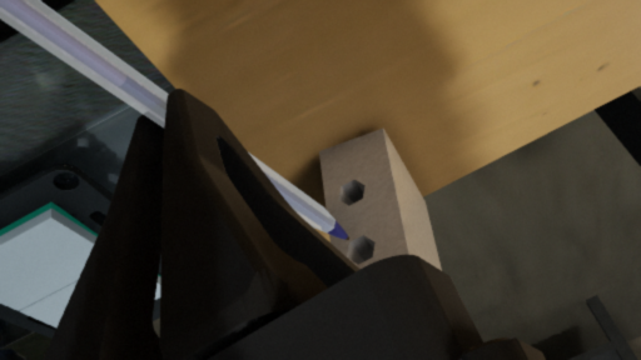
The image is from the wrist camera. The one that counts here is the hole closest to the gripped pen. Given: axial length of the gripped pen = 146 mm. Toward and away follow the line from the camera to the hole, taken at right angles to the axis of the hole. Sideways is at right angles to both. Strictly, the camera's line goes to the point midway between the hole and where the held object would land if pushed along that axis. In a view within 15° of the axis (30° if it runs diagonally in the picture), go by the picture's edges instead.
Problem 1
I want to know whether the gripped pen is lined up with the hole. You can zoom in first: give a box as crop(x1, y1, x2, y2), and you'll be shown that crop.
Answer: crop(300, 180, 450, 330)
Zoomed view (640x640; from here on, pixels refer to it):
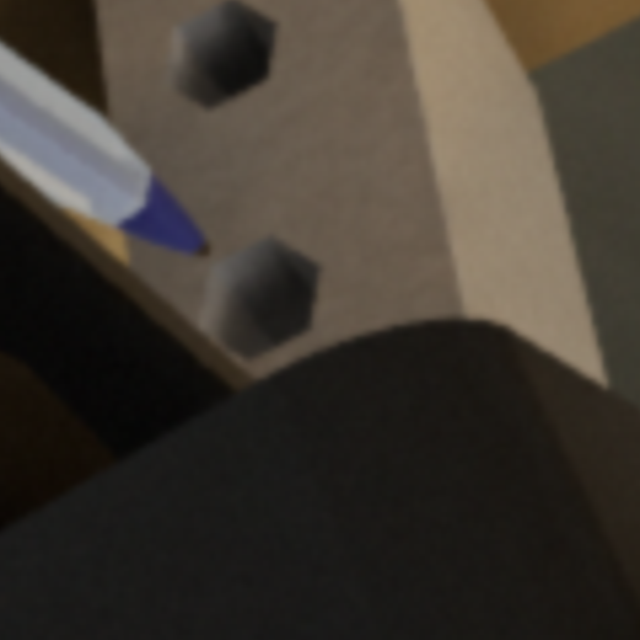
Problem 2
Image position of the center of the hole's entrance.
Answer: (258, 297)
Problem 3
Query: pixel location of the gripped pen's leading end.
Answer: (206, 251)
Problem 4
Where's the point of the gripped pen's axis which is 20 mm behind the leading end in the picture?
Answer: (68, 155)
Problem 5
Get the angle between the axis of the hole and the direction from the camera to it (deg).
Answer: 35°
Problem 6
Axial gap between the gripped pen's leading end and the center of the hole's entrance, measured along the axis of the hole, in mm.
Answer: 15 mm
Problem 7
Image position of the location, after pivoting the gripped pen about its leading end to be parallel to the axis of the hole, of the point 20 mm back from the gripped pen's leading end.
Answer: (103, 125)
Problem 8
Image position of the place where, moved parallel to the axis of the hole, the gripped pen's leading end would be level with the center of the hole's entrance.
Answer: (275, 335)
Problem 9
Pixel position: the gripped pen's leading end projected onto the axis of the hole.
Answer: (189, 212)
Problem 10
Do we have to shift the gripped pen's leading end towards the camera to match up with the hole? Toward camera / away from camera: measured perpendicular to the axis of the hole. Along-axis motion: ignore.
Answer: No
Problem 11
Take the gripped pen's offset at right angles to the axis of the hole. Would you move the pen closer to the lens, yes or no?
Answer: No
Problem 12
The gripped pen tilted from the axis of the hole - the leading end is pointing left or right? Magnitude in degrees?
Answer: Right, 10°
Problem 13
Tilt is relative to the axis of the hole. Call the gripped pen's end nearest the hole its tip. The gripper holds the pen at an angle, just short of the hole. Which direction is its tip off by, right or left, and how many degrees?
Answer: Right, 10 degrees
